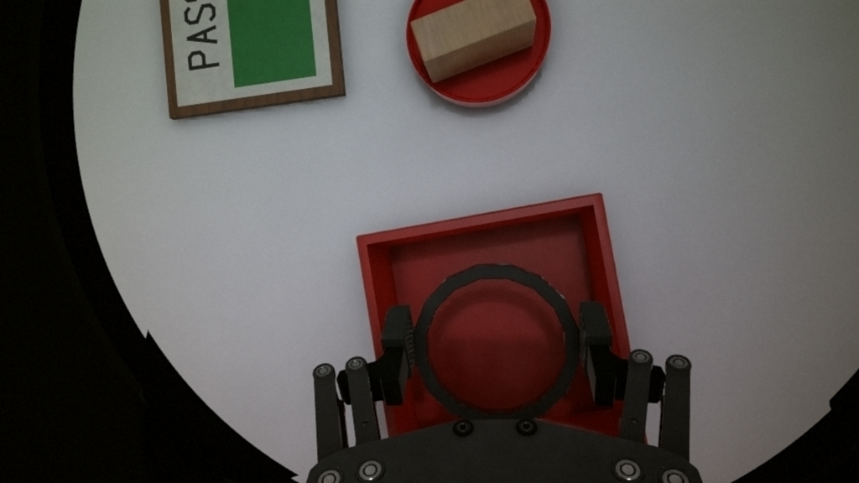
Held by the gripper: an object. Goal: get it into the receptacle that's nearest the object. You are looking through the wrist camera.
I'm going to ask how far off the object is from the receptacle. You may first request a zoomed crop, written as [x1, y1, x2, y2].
[250, 23, 710, 483]
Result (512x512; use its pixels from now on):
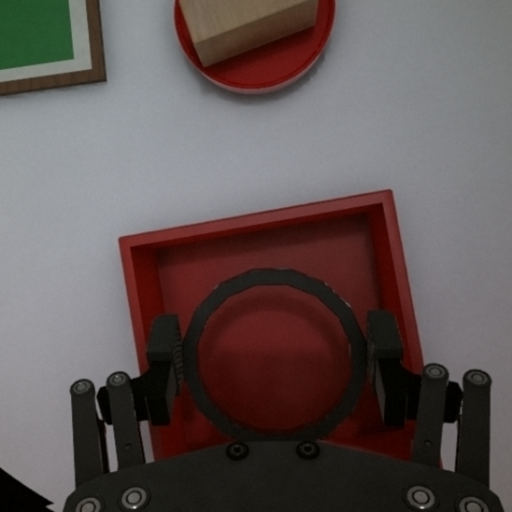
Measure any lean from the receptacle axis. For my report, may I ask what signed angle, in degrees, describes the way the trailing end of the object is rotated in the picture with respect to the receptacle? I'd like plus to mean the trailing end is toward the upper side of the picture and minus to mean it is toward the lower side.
-6°
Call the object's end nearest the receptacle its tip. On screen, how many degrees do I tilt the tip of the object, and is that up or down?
6°, down
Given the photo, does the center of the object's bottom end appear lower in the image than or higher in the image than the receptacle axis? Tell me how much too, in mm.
0 mm
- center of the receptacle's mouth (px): (274, 351)
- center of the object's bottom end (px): (273, 356)
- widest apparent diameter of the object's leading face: 184 px
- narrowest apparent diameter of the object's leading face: 174 px
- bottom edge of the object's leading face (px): (273, 444)
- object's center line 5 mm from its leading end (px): (273, 360)
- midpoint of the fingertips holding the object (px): (272, 330)
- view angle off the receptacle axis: 8°
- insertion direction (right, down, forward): [0.13, 0.02, 0.99]
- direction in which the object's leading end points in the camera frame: [0.12, -0.08, 0.99]
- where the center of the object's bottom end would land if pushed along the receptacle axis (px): (273, 352)
